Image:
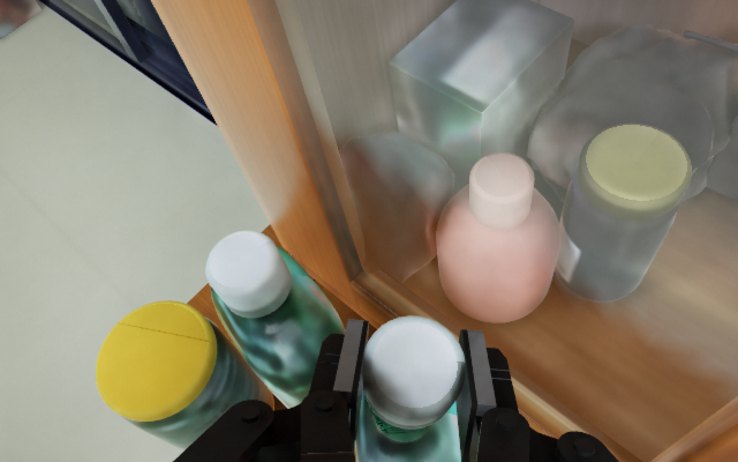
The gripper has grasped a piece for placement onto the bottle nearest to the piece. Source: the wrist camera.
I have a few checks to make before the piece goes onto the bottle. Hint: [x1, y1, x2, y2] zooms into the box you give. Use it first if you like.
[310, 290, 480, 460]
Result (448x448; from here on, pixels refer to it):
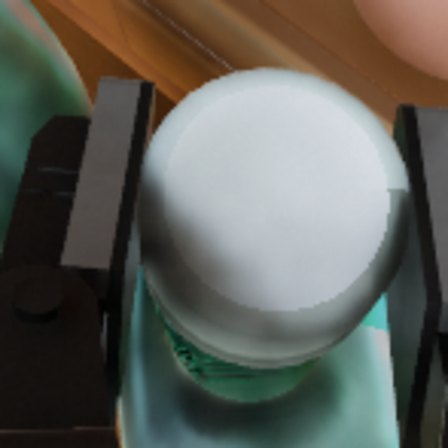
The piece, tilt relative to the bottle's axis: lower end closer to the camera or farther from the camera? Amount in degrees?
Farther, 8°
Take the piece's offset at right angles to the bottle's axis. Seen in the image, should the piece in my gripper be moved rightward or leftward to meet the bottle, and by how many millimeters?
Leftward, 5.1 mm
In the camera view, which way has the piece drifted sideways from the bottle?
To the right
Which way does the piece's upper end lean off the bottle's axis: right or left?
Right
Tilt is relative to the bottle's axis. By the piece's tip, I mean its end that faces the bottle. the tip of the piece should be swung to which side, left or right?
right
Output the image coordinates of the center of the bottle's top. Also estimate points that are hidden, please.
(233, 276)
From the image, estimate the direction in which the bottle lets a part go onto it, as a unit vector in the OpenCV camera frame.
[0.14, 0.51, 0.85]
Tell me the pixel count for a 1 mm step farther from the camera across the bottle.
7.5
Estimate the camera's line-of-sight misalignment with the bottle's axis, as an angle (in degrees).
17°
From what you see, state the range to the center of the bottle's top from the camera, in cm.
21.8 cm
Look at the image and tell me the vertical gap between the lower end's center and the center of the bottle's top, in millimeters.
14.3 mm
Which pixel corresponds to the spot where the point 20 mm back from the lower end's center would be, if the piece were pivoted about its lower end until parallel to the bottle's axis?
(247, 184)
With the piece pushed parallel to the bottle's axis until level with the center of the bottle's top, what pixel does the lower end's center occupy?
(271, 270)
